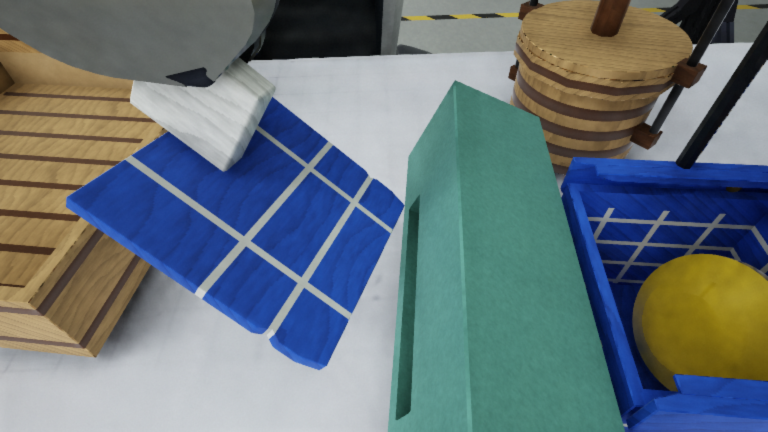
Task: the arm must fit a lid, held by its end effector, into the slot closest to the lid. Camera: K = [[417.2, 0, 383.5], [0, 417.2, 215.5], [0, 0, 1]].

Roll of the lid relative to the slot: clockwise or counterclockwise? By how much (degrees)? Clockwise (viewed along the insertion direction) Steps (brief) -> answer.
Across its leading end, its midline runs from (322, 370) to (402, 207)
Matched to the slot, that would run from (321, 371) to (403, 206)
So it's rolled about 1° counterclockwise
=> 1 degree counterclockwise
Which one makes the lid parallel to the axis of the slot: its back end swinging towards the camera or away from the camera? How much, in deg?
1 degree towards
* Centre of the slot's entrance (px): (409, 288)
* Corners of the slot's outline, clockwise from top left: (420, 193), (410, 412), (395, 421), (409, 208)
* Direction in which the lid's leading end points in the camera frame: [0.78, 0.61, 0.16]
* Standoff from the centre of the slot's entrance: 13.9 mm
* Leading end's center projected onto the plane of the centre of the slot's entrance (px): (412, 285)
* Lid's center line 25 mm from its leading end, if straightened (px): (289, 248)
